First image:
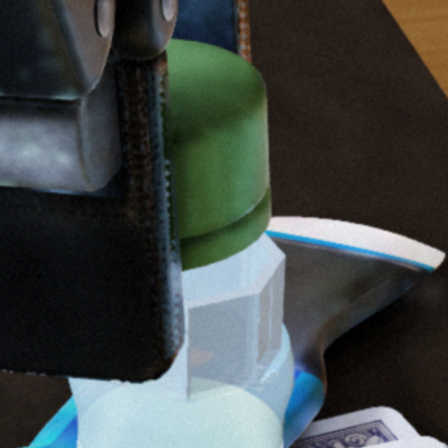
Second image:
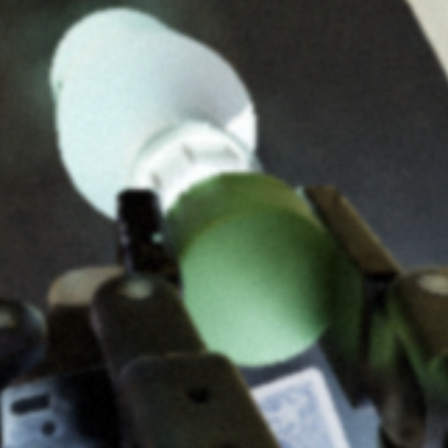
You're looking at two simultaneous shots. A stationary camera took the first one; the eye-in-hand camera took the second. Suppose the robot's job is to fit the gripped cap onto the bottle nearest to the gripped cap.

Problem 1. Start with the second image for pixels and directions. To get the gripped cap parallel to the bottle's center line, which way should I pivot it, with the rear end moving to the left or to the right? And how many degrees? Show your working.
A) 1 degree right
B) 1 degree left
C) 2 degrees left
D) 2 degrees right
Leading end at x=236, y=246
10 mm back along its center line: x=247, y=272
If it were straight, that would be at x=250, y=267
The difference has a component of 2.6 px to the left
At about 6.23 px/mm, that's 2.6 / 6.23 = 0.4 mm
Its rear end leans asin(0.4 / 10) = 2° that way, so its leading end points to the right
=> D
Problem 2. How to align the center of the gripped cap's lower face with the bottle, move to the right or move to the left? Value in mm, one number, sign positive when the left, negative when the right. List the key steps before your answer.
Leading end at x=236, y=246, bottle at x=213, y=215
Gap along the axis ≈ 5.5 mm
Pushed straight on, it lands at x=228, y=235
Its miss has a component of 15.3 px to the right
Scale that way ≈ 5.66 px/mm
Offset = 15.3 / 5.66 = 2.7 mm
=> 2.7
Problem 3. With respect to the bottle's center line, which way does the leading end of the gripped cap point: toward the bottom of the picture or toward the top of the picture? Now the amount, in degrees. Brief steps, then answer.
Leading end at x=236, y=246
10 mm back along its center line: x=247, y=272
If it were straight, that would be at x=250, y=267
The difference has a component of 4.8 px toward the bottom of the picture
At about 5.97 px/mm, that's 4.8 / 5.97 = 0.8 mm
Its rear end leans asin(0.8 / 10) = 5° that way, so its leading end points toward the top of the picture
=> 5 degrees up
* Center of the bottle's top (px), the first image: x=185, y=255
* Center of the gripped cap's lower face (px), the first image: x=146, y=218
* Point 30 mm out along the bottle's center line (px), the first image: x=190, y=11
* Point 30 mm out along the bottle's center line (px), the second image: x=258, y=280
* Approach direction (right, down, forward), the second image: [-0.02, -0.17, 0.99]
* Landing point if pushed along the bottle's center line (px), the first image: x=146, y=261
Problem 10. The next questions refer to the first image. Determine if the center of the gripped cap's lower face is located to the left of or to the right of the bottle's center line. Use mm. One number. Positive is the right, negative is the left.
-4.3
